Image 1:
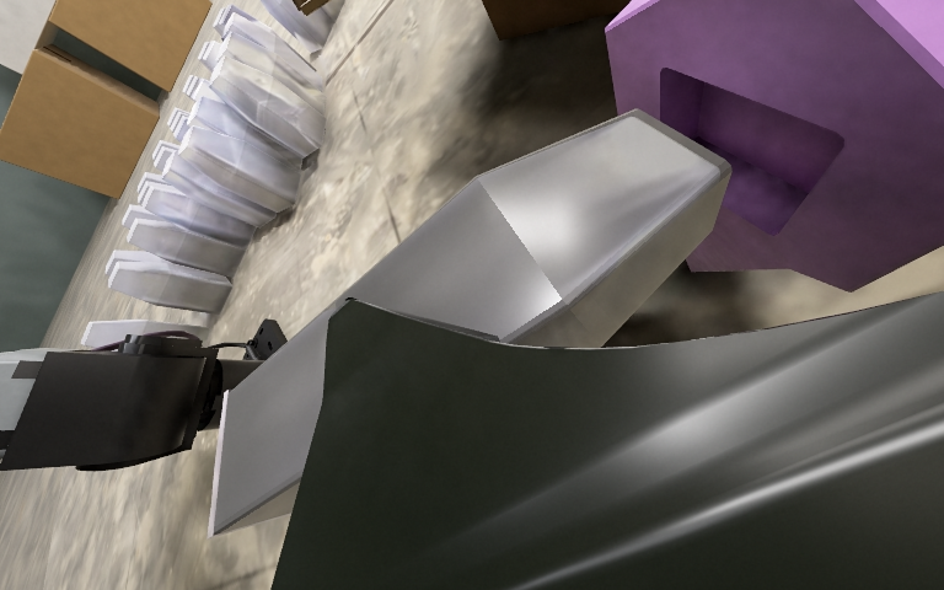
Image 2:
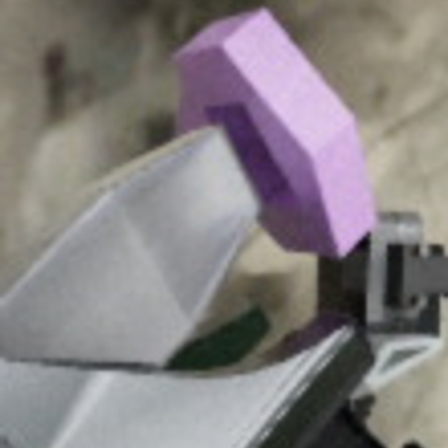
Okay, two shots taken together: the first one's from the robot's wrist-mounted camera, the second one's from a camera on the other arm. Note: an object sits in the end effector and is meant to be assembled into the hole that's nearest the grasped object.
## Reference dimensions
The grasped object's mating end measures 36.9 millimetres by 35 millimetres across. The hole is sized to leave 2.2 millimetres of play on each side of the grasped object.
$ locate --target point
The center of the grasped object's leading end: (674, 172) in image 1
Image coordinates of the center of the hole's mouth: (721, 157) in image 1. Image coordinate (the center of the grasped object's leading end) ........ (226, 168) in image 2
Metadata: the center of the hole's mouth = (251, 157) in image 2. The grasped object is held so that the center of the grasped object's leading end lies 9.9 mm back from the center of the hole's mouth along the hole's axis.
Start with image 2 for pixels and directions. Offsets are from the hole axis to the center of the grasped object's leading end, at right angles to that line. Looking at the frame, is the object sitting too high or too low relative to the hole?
Too high
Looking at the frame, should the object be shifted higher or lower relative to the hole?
Lower
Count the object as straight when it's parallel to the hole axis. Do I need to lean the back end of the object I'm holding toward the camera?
No.
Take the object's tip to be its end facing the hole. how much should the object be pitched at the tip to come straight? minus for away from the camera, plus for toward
+3.3°
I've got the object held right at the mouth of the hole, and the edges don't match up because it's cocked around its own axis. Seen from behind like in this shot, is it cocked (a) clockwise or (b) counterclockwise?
b
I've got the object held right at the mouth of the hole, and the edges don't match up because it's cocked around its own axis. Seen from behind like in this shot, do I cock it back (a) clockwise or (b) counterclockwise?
a
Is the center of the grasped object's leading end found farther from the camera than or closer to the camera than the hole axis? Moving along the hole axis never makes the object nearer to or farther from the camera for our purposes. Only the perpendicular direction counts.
Closer
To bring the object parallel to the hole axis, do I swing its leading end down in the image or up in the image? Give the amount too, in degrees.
2.6° up
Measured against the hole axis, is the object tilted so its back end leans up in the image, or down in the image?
Up
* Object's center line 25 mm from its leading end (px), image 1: (593, 230)
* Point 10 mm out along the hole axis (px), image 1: (685, 184)
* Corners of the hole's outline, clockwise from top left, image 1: (660, 64), (850, 137), (775, 238), (660, 166)
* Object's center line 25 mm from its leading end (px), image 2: (170, 221)
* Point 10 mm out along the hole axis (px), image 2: (230, 179)
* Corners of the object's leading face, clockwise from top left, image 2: (189, 130), (222, 122), (266, 208), (231, 211)
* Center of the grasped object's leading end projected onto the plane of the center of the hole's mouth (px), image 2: (248, 147)
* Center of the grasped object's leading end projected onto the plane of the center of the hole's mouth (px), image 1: (709, 144)
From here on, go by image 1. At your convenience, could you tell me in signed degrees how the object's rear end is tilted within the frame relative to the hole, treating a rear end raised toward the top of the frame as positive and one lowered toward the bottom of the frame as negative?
+4.1°
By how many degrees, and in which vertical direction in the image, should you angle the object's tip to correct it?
4.1° up
